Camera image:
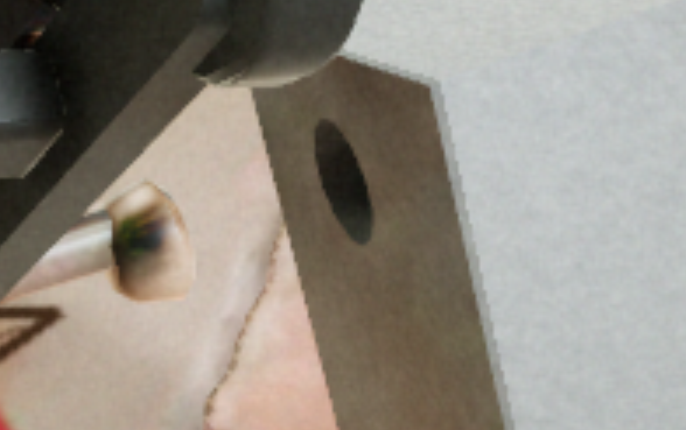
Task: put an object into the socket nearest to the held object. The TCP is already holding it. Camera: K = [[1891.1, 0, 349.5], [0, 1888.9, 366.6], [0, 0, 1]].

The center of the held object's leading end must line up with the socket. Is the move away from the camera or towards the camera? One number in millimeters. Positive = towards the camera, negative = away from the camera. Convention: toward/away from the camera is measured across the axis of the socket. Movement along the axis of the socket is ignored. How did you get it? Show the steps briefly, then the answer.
Leading end at (177, 234), socket at (342, 182)
Gap along the axis ≈ 16.4 mm
Pushed straight in, it lands at (375, 164)
Its miss has a component of 36.9 px towards the camera
Scale that way ≈ 4.16 px/mm
Offset = 36.9 / 4.16 = 8.9 mm
Final answer: -8.9
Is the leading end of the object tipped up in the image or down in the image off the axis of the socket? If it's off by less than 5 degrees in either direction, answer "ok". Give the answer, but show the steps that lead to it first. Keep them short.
Leading end at (177, 234)
10 mm back along its center line: (49, 274)
If it were straight, that would be at (50, 279)
The difference has a component of 4.6 px up in the image
At about 13.91 px/mm, that's 4.6 / 13.91 = 0.3 mm
Its rear end leans asin(0.3 / 10) = 2° that way, so its leading end points down in the image
Final answer: ok
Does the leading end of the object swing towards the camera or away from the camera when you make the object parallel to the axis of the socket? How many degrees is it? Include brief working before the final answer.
If it were straight, the object would be seen about 77° from end-on
It's seen about 75° from end-on
Its rear end leans 77 - 75 = 2° towards the camera, so its leading end points away from the camera
Final answer: 2 degrees towards
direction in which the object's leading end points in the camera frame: [0.90, -0.31, 0.32]
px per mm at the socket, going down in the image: 12.4
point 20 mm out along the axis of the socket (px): (112, 264)
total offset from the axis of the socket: 8.9 mm
